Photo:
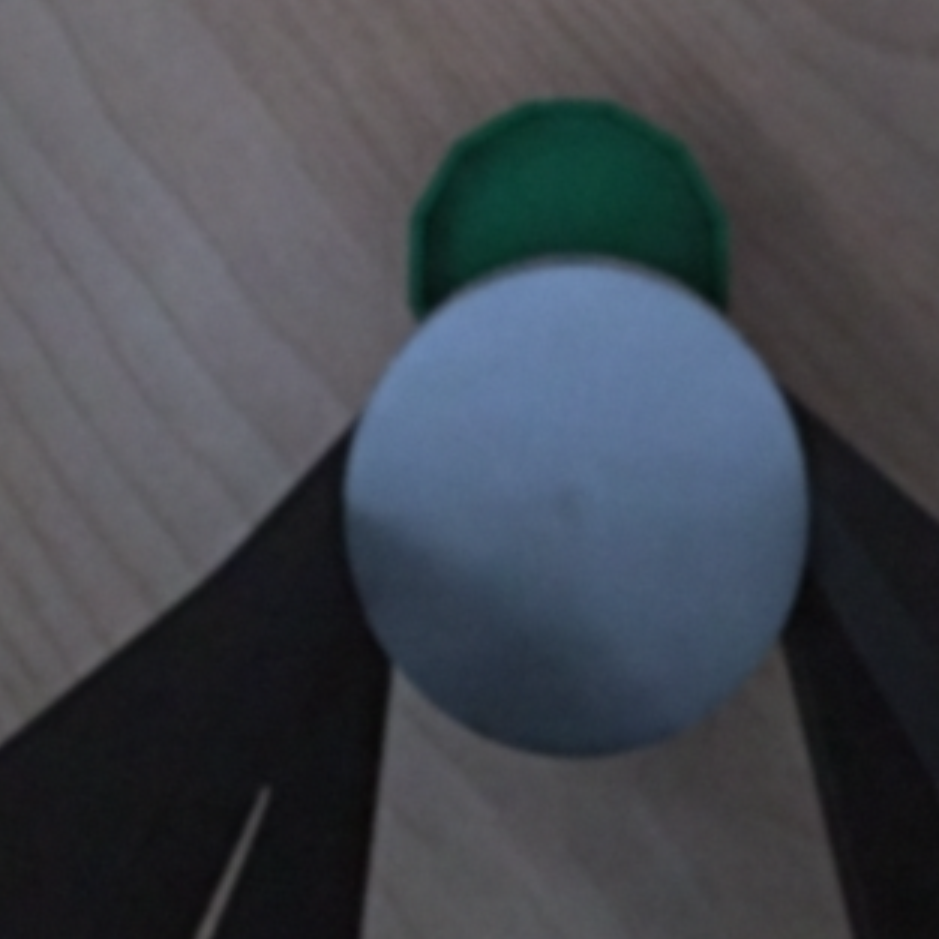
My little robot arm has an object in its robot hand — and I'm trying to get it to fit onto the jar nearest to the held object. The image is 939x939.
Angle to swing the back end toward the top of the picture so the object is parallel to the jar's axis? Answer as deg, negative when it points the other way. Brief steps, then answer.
Leading end at [575, 473]
10 mm back along its center line: [576, 507]
If it were straight, that would be at [577, 507]
The difference has a component of 0.2 px toward the bottom of the picture
At about 12.44 px/mm, that's 0.2 / 12.44 = 0.0 mm
Its back end leans asin(0.0 / 10) = 0° that way
Answer: 0
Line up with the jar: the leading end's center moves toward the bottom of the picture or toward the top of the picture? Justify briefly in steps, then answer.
Leading end at [575, 473], jar at [568, 260]
Gap along the axis ≈ 7.2 mm
Pushed straight on, it lands at [574, 452]
Its miss has a component of 192.0 px toward the bottom of the picture
Scale that way ≈ 9.92 px/mm
Offset = 192.0 / 9.92 = 19.4 mm
Answer: up
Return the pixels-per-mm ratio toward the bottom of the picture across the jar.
9.6
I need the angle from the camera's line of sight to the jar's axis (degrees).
4 degrees
